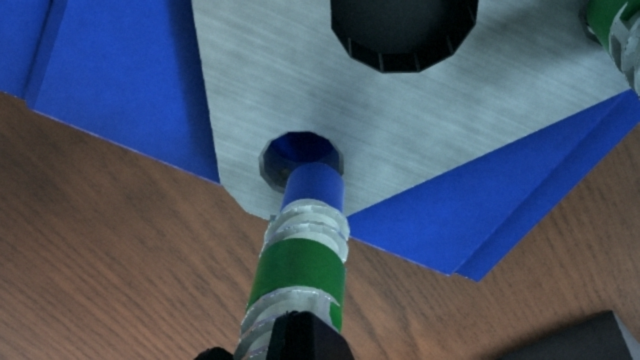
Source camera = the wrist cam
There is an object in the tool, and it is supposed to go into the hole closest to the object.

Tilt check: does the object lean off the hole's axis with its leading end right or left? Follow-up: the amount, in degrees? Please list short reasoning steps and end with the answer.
Leading end at [316, 182]
30 mm back along its center line: [305, 248]
If it were straight, that would be at [315, 261]
The difference has a component of 10.4 px left
At about 4.2 px/mm, that's 10.4 / 4.2 = 2.5 mm
Its rear end leans asin(2.5 / 30) = 5° that way, so its leading end points right
So: 5° right
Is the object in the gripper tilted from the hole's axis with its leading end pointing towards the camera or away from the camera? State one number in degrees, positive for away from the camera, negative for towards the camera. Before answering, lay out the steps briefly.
If it were straight, the object would be seen about 39° from end-on
It's seen about 32° from end-on
Its rear end leans 39 - 32 = 7° towards the camera, so its leading end points away from the camera
So: +7
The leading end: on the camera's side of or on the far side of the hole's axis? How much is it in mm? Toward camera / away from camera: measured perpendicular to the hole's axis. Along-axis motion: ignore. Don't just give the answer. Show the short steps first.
Leading end at [316, 182], hole at [301, 165]
Gap along the axis ≈ 2.8 mm
Pushed straight in, it lands at [316, 176]
Its miss has a component of 10.1 px away from the camera
Scale that way ≈ 2.85 px/mm
Offset = 10.1 / 2.85 = 3.5 mm
So: 3.5 mm to the far side
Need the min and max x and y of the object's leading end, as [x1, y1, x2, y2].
[290, 159, 342, 204]
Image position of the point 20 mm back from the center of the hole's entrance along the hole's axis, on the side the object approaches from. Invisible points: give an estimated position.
[299, 214]
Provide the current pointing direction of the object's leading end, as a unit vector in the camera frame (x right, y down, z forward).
[0.08, -0.52, 0.85]
